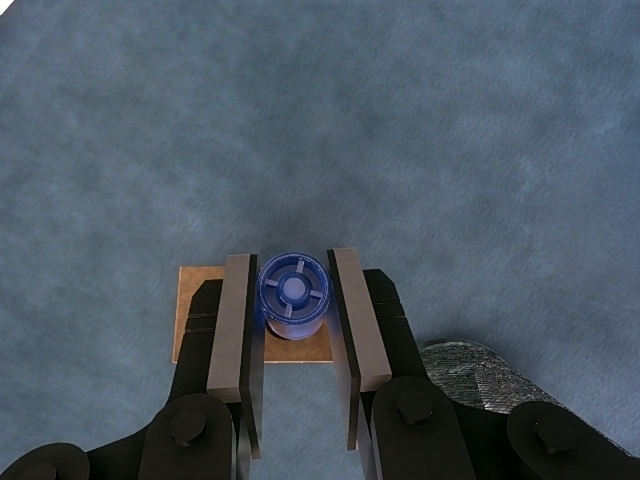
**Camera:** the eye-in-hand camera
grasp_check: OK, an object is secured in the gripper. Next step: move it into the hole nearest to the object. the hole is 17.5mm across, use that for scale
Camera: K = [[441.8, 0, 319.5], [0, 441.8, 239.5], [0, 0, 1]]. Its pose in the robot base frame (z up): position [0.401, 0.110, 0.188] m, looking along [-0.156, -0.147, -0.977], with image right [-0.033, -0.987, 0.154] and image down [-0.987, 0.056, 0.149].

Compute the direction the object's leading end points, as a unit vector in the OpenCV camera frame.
[-0.04, 0.30, 0.95]
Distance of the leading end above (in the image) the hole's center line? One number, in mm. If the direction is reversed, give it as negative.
-1.4
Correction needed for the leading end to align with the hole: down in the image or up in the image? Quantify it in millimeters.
up, 1.4 mm
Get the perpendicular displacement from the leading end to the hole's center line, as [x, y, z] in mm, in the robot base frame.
[1.4, 2.1, -0.8]
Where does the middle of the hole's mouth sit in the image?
(288, 311)
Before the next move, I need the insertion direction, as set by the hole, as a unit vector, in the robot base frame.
[-0.41, -0.08, -0.91]
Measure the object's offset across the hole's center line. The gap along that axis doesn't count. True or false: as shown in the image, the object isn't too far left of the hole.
True
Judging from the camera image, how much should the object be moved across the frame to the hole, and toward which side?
2.3 mm toward the left
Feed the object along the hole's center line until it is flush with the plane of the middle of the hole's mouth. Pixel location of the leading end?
(295, 315)
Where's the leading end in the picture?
(295, 309)
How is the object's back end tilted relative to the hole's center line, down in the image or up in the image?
up
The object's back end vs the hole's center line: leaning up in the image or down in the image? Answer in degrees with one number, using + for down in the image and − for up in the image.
-2
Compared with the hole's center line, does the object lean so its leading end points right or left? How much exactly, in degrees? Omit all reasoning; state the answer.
right, 1 deg
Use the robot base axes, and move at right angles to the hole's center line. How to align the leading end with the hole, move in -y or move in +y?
+y
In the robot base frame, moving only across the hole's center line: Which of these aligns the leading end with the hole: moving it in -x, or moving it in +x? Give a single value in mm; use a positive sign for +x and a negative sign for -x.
+1.4
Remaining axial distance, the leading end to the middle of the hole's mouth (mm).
Unclear from nearly end-on: roughly 7 to 22 mm. A look from the side would help.
